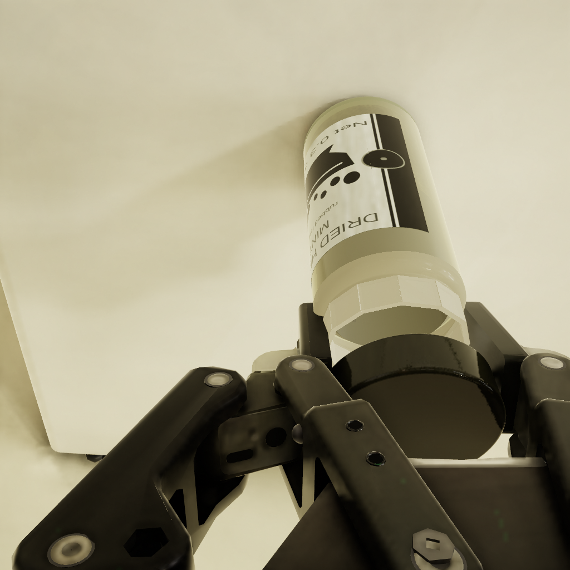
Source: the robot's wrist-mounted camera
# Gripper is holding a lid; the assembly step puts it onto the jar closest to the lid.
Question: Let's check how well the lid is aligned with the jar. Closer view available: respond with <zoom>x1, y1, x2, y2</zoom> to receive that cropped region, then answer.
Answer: <zoom>260, 220, 530, 490</zoom>
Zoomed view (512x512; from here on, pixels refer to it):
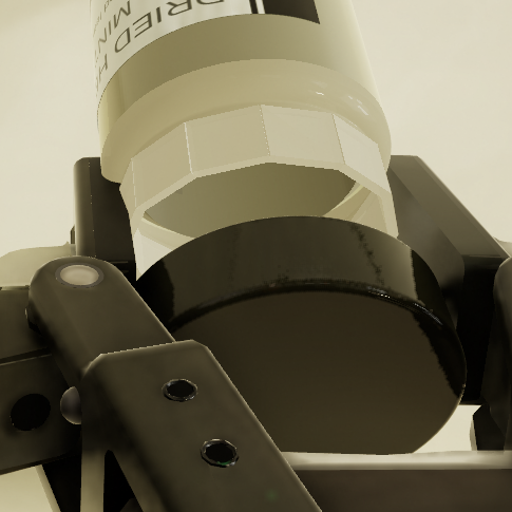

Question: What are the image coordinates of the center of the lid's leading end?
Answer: (275, 330)

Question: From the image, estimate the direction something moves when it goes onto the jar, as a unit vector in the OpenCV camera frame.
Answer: [-0.02, -0.76, 0.65]

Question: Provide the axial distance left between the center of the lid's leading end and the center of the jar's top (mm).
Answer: 10.7 mm

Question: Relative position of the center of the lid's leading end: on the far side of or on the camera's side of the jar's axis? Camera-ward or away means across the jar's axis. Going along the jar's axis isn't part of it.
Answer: far side

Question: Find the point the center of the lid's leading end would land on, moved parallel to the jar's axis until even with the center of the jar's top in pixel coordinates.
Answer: (264, 264)

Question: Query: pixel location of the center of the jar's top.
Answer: (257, 242)

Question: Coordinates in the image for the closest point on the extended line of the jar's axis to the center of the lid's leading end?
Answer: (269, 309)

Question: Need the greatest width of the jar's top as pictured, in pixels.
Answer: 278 px

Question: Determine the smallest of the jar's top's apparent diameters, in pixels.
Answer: 152 px

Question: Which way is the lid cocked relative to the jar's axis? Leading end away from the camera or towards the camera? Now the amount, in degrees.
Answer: away, 10°

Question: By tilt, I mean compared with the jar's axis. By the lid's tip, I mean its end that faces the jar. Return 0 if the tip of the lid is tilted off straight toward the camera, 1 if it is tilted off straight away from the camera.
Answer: 1

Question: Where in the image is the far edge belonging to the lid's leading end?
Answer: (292, 423)

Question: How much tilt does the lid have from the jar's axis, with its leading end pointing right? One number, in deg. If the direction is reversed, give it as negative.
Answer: -1

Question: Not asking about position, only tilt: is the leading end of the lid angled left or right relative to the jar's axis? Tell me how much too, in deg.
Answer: left, 1°

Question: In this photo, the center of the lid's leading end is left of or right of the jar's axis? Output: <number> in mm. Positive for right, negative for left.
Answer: 0.4

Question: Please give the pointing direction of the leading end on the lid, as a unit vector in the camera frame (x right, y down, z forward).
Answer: [0.00, -0.64, 0.77]

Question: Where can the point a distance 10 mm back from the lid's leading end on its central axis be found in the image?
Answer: (288, 391)
